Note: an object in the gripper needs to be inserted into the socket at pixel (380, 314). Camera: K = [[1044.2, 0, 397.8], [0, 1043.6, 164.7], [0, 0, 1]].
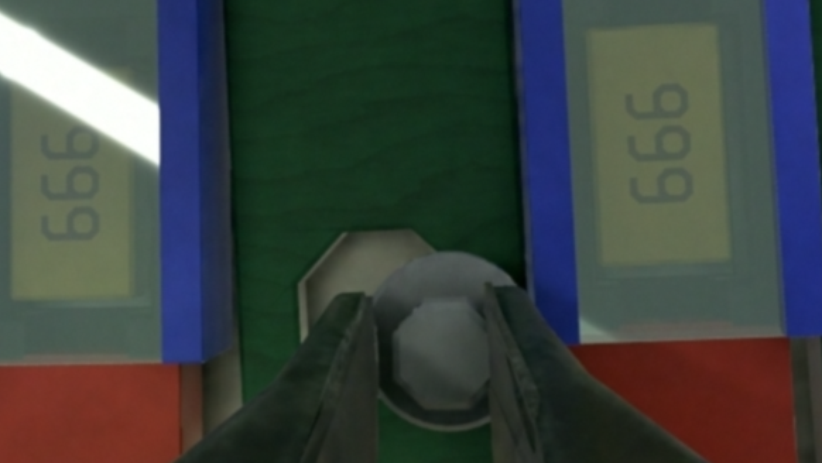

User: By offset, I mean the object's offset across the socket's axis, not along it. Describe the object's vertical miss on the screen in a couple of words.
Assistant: Too far down

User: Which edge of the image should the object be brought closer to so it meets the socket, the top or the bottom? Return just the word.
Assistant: top

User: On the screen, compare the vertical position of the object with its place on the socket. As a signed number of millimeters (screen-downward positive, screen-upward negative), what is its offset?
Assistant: +1.4 mm

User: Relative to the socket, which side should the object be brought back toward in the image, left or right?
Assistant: Left
